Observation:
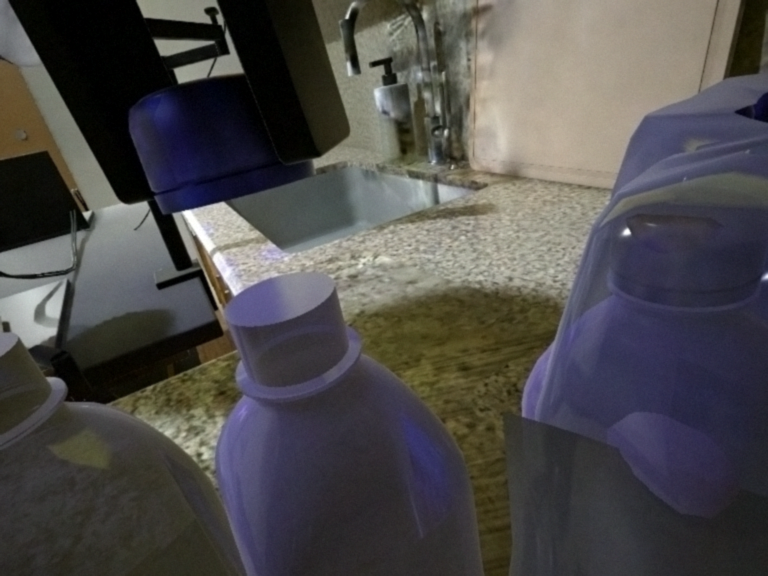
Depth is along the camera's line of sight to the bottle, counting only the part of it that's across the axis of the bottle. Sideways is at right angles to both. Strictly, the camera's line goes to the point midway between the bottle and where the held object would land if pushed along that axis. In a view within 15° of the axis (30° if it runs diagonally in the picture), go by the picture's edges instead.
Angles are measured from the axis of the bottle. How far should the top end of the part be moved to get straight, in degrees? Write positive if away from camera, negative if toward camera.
-8°

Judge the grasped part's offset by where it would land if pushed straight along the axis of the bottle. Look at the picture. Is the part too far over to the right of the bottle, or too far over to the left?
left

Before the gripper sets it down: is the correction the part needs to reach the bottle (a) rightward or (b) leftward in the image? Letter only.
a

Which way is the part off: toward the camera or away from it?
Toward the camera, 2 mm.
